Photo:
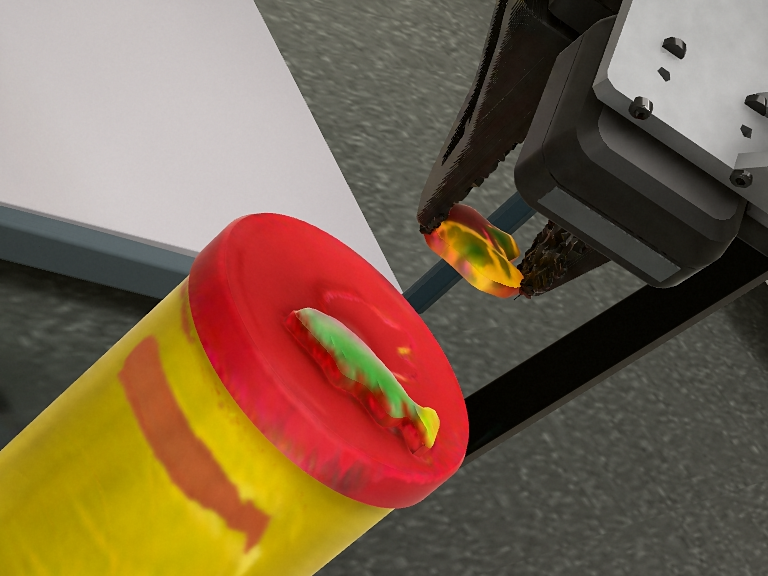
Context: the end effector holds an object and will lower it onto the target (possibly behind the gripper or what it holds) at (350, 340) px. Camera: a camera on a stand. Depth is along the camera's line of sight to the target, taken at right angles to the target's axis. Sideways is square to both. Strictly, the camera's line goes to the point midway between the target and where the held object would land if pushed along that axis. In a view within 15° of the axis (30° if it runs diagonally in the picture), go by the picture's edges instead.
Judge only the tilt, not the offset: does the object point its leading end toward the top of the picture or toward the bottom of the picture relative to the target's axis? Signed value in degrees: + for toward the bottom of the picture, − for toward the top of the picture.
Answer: 3
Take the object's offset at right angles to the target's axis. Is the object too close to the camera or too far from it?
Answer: Too close
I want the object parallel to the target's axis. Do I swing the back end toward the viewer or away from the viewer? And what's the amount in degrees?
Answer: 3 degrees away
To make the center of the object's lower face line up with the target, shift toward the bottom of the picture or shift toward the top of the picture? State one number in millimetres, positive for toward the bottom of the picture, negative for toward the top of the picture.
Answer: -3.9
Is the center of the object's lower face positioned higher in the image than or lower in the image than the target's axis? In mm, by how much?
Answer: 3.9 mm lower
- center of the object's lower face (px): (469, 254)
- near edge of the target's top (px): (290, 393)
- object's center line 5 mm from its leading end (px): (482, 241)
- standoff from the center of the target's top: 43.9 mm
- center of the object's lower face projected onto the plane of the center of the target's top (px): (351, 359)
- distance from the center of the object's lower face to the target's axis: 7.8 mm
